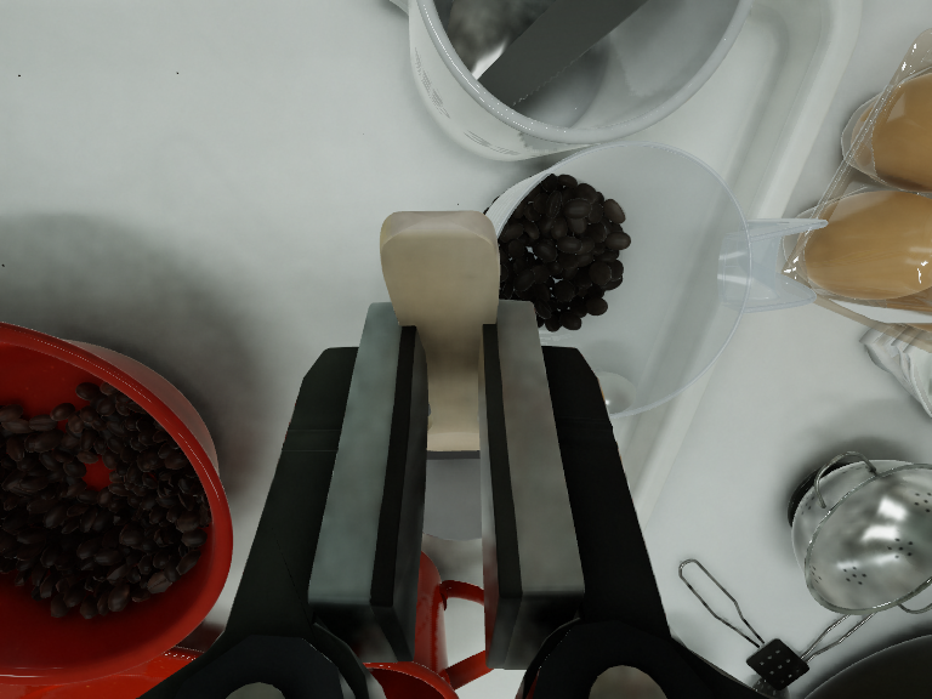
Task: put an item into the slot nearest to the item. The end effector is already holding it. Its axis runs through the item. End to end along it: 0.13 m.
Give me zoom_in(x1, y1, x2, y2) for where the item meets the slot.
zoom_in(190, 199, 690, 699)
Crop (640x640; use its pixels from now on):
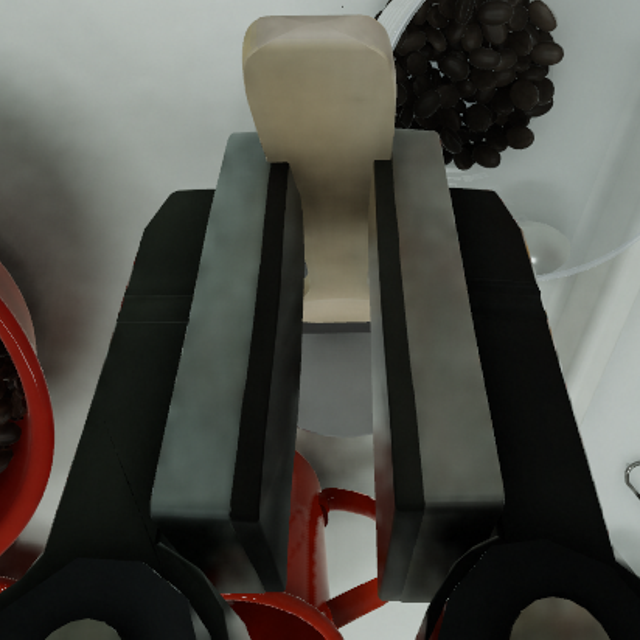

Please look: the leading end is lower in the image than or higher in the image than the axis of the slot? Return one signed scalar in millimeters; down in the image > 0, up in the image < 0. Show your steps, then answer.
Leading end at (342, 317), slot at (342, 315)
Gap along the axis ≈ 3.2 mm
Pushed straight in, it lands at (343, 316)
Its miss has a component of 0.3 px down in the image
Scale that way ≈ 3.76 px/mm
Offset = 0.3 / 3.76 = 0.1 mm
Final answer: 0.1

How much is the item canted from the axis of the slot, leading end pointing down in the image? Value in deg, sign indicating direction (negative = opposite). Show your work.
Leading end at (342, 317)
50 mm back along its center line: (339, 279)
If it were straight, that would be at (325, 361)
The difference has a component of 80.4 px up in the image
At about 5.53 px/mm, that's 80.4 / 5.53 = 14.5 mm
Its back end leans asin(14.5 / 50) = 17° that way, so its leading end points down in the image
Final answer: 17

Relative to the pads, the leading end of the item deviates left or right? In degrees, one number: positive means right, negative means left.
0

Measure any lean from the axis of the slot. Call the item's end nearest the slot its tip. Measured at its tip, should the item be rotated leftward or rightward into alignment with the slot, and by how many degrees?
Rightward, 3°

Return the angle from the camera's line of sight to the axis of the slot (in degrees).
9

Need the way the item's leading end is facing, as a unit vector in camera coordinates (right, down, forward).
[0.00, 0.34, 0.94]

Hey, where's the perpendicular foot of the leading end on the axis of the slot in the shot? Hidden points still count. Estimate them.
(341, 317)
